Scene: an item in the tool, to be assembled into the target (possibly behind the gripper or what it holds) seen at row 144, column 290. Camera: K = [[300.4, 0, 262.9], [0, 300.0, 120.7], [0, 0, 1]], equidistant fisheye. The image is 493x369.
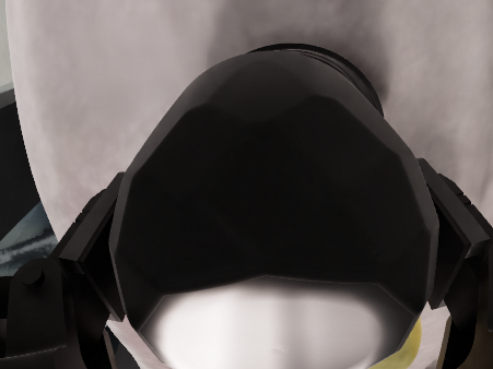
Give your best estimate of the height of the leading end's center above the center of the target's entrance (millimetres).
22
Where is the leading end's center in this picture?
x=271, y=162
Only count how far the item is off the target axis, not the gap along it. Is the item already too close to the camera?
Yes
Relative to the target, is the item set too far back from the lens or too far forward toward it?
Too far forward toward the lens, 4 mm.
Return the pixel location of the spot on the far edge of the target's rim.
x=297, y=219
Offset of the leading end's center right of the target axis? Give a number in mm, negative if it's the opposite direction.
-8
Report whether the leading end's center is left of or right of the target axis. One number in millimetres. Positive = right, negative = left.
-8
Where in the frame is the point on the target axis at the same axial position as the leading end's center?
x=295, y=169
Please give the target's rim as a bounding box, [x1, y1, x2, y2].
[197, 48, 380, 219]
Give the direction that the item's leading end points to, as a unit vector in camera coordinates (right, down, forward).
[0.00, -0.37, 0.93]
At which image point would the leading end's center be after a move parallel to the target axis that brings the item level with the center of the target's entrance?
x=270, y=138
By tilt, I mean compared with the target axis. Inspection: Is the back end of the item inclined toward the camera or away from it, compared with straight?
The back end is inclined 3° away from the camera.
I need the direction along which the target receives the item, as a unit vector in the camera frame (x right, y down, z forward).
[0.01, -0.33, 0.95]
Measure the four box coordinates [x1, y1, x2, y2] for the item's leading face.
[163, 50, 377, 241]
